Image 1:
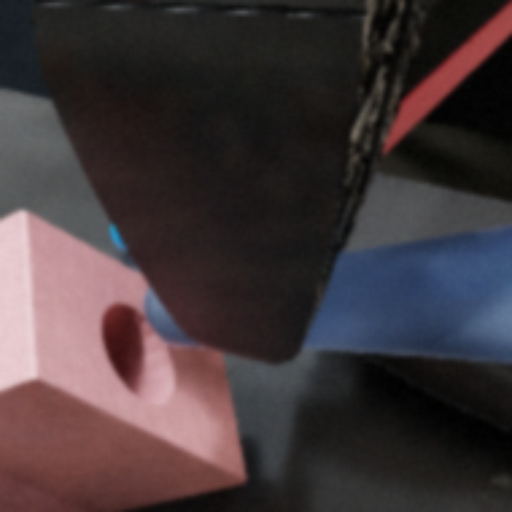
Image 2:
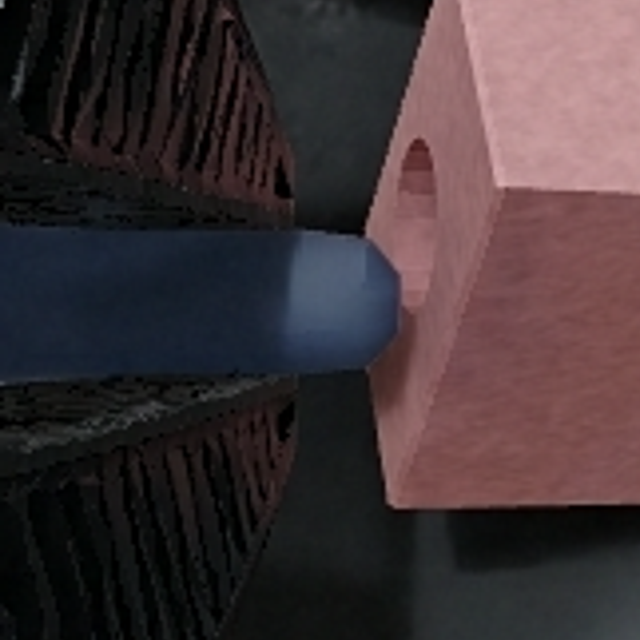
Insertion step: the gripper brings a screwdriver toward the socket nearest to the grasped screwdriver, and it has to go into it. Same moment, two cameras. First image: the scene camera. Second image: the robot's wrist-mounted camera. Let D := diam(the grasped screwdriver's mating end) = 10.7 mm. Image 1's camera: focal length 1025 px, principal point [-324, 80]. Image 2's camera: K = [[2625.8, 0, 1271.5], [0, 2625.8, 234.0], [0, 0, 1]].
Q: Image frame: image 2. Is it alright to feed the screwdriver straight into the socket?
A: No. Tilt the screwdriver's back end 19° toward the camera, pivoting on its leading end. Shift the screwdriver 6 mm up in the image and 3 mm away from the camera. Then push it straight in.
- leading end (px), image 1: [150, 309]
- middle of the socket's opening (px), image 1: [138, 352]
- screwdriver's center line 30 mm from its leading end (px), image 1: [426, 298]
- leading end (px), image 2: [399, 302]
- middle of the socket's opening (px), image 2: [414, 224]
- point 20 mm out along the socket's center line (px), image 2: [122, 214]
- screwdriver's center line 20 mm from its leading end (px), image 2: [104, 300]
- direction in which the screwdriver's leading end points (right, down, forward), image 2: [0.98, 0.01, 0.22]
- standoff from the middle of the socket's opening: 2 mm
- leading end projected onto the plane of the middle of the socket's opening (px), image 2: [421, 303]
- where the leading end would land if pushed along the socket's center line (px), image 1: [140, 313]
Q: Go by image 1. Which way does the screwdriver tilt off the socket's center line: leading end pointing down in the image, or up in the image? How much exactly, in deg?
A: up, 18°
